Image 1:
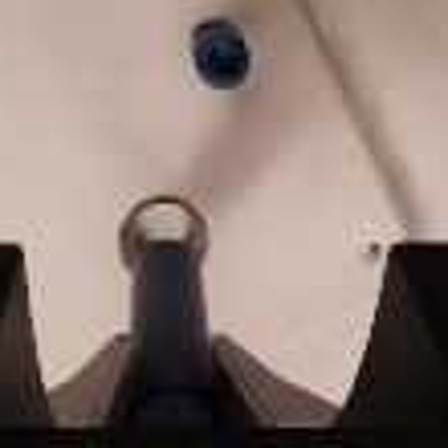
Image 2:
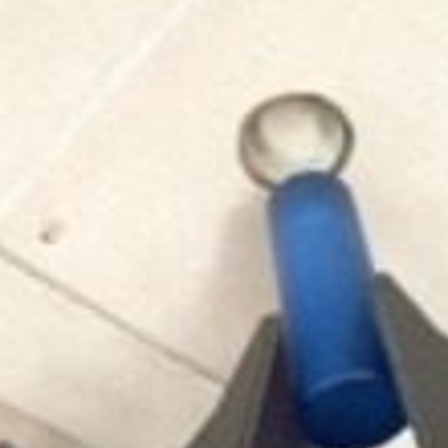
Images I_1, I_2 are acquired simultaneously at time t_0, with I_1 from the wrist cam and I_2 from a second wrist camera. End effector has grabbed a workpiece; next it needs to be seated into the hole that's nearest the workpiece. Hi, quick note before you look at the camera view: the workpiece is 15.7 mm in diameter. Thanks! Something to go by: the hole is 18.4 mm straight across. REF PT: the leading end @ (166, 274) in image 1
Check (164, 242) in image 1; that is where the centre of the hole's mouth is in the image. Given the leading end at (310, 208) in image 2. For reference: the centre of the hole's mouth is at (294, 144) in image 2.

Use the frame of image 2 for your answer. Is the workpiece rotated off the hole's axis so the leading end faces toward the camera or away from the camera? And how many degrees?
0 degrees

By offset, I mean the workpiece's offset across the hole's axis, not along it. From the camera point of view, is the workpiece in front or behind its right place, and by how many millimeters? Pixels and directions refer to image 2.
Behind, 1.8 mm

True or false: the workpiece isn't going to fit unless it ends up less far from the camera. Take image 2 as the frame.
True
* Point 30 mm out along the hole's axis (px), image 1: (168, 312)
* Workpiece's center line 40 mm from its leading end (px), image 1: (171, 400)
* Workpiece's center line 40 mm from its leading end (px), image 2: (345, 369)
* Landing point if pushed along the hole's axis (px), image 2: (297, 151)
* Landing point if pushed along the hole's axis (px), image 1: (164, 234)
